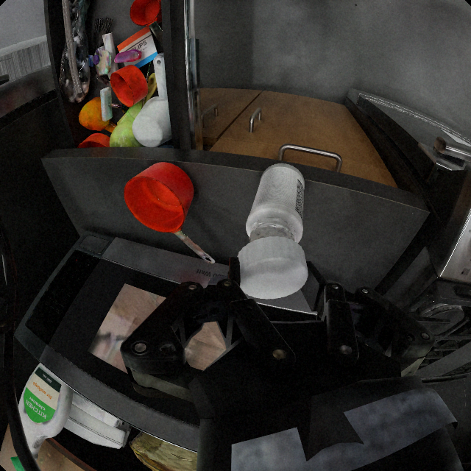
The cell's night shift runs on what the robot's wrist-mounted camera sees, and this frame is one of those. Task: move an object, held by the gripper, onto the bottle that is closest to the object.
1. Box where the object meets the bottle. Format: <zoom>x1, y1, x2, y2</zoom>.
<zoom>200, 190, 340, 330</zoom>
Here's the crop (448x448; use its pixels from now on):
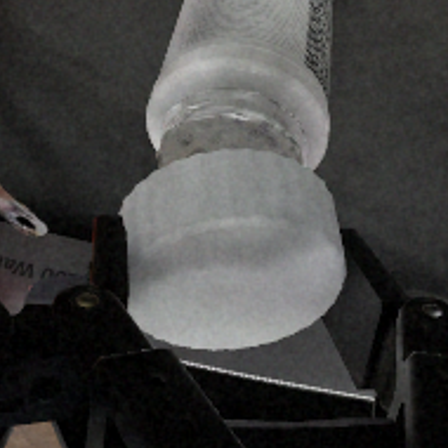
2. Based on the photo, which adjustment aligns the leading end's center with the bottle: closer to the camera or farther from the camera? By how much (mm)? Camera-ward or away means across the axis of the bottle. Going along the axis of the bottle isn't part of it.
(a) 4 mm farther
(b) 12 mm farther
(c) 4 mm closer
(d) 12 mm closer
b
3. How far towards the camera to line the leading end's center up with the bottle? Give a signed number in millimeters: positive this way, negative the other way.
-12
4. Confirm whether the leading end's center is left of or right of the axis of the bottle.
right
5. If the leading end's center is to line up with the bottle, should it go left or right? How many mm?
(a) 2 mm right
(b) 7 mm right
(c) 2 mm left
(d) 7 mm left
c
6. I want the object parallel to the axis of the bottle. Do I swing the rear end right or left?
left
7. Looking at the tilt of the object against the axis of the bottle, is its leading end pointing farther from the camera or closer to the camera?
farther
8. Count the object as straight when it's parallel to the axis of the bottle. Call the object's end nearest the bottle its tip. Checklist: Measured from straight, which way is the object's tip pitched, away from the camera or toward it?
The tip is pitched 2° away from the camera.
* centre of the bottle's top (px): [228, 169]
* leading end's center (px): [225, 226]
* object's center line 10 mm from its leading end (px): [230, 260]
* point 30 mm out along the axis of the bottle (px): [210, 257]
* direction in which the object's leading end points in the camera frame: [0.01, -0.70, 0.72]
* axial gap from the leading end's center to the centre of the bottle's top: 29 mm
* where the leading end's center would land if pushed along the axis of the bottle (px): [242, 140]
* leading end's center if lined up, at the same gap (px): [211, 253]
